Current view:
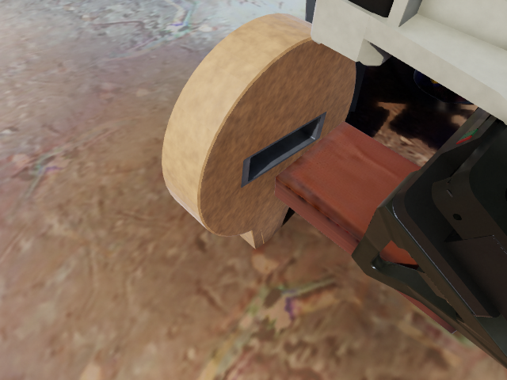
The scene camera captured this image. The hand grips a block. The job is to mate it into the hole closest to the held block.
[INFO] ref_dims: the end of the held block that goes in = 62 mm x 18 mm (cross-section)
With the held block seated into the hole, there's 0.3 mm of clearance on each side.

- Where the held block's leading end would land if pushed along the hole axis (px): (292,145)
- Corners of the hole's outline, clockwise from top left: (250,158), (321,116), (315,139), (247,182)

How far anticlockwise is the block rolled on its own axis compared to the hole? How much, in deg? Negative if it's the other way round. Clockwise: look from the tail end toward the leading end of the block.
+9.9

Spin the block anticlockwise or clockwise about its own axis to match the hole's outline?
Clockwise
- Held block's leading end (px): (309,157)

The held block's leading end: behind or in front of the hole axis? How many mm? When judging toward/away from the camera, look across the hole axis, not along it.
Behind, 6.2 mm
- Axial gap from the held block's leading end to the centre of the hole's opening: 13.6 mm
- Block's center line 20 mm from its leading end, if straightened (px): (336,174)
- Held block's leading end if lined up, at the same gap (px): (303,159)

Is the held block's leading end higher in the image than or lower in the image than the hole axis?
Higher
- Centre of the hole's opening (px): (286,147)

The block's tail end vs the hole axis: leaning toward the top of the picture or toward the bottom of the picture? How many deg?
Down, 0.2 deg

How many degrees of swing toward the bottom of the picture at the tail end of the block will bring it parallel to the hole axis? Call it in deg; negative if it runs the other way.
-0.2
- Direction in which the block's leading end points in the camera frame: [-0.70, -0.56, 0.43]
